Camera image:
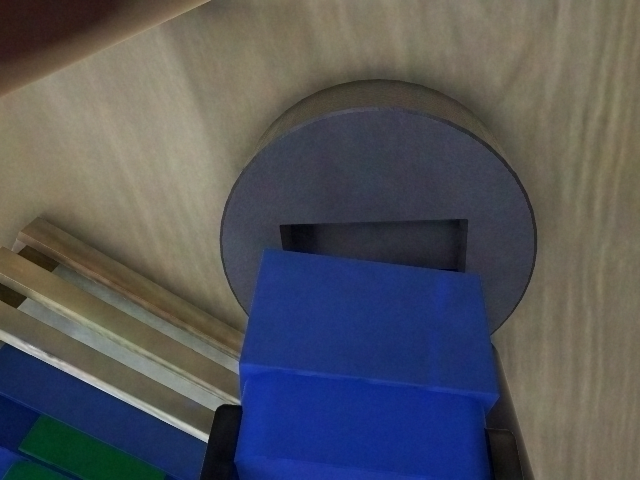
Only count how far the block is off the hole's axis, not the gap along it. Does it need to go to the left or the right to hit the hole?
right

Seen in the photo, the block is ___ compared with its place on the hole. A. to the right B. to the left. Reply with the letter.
B

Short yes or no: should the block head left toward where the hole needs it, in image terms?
No

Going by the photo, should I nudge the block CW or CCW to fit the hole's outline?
Nudge it 11° CCW.

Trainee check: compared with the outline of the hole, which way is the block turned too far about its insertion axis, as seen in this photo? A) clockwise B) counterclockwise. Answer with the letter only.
A

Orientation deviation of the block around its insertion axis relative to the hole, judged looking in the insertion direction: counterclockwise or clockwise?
clockwise

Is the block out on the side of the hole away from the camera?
No

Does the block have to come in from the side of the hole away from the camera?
No

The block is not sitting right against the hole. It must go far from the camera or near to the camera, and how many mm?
Far from the camera, by 5.9 mm.

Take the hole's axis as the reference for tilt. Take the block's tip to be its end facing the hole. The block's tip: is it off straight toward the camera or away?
Toward, by 15°.

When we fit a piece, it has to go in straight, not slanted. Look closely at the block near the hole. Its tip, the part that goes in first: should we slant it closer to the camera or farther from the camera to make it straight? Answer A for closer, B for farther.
B
